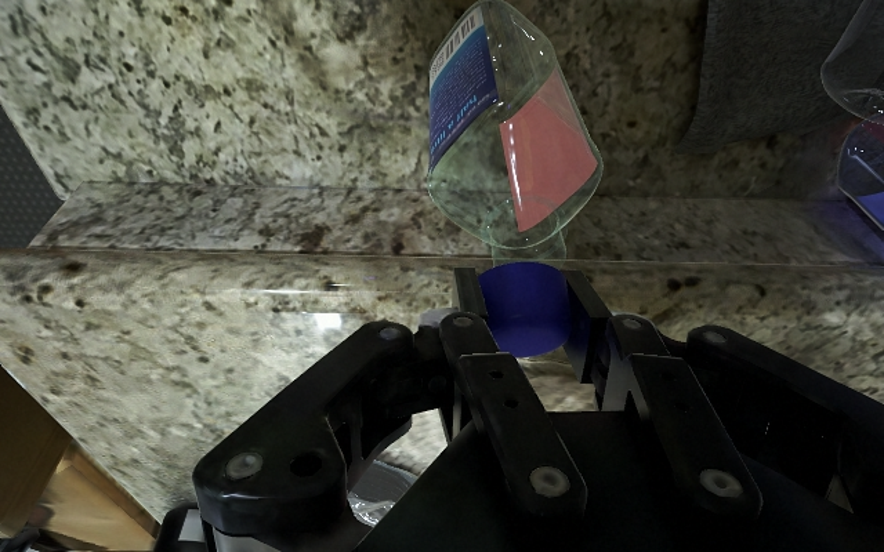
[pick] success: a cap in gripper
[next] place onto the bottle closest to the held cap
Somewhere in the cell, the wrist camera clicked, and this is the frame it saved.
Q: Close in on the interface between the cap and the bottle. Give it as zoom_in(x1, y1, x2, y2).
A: zoom_in(410, 190, 600, 380)
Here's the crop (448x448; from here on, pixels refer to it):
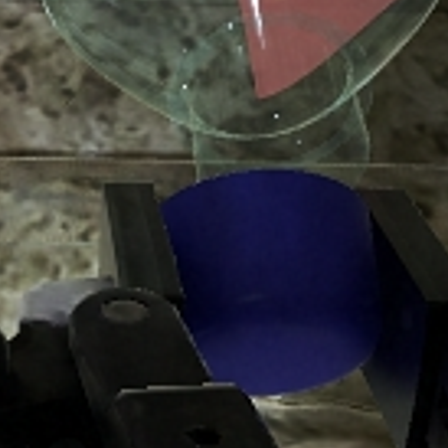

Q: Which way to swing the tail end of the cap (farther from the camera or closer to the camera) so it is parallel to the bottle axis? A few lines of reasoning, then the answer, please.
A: If it were straight, the cap would be seen about 47° from end-on
It's seen about 60° from end-on
Its tail end leans 60 - 47 = 13° farther from the camera, so its leading end points closer to the camera
Answer: closer

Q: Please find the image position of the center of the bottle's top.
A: (282, 160)

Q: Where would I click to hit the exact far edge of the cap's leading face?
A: (267, 280)

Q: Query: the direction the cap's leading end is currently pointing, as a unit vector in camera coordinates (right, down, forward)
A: [-0.01, -0.85, 0.53]

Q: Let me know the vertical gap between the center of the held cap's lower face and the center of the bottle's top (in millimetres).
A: 12.9 mm

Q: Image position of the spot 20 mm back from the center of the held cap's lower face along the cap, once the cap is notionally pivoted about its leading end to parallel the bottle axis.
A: (274, 342)

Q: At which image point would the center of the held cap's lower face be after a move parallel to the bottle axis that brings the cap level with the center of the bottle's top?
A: (245, 165)
